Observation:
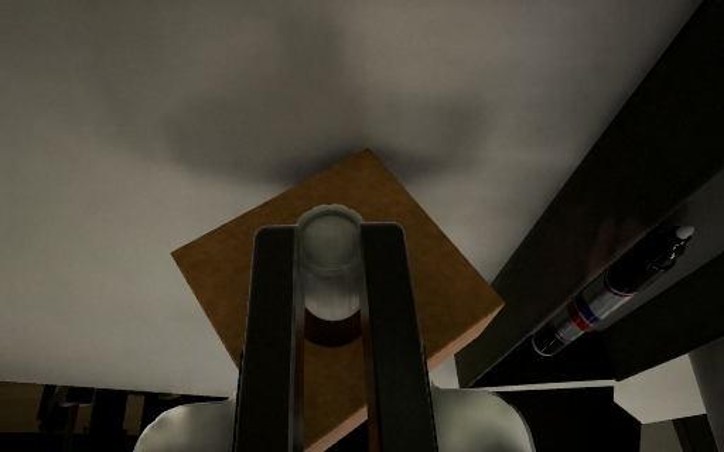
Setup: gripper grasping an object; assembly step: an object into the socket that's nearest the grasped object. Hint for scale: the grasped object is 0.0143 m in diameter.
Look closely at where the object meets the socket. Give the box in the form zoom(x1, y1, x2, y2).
zoom(230, 200, 430, 400)
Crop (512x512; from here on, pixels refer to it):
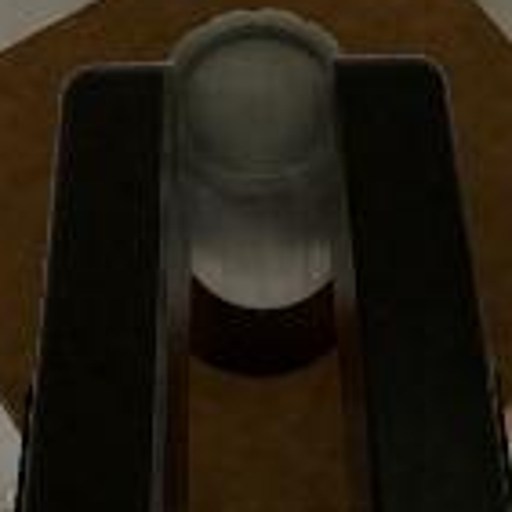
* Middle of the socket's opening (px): [259, 270]
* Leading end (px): [264, 225]
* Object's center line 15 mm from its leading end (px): [261, 166]
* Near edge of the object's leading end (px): [265, 310]
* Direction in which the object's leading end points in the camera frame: [-0.04, 0.40, 0.91]
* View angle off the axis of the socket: 21 degrees
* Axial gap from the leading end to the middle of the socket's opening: 10.1 mm
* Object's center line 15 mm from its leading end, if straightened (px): [264, 146]
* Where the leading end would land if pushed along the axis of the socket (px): [265, 269]
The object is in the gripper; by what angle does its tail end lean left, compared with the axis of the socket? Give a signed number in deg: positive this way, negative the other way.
1
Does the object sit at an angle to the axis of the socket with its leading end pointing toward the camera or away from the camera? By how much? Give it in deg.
6 degrees away
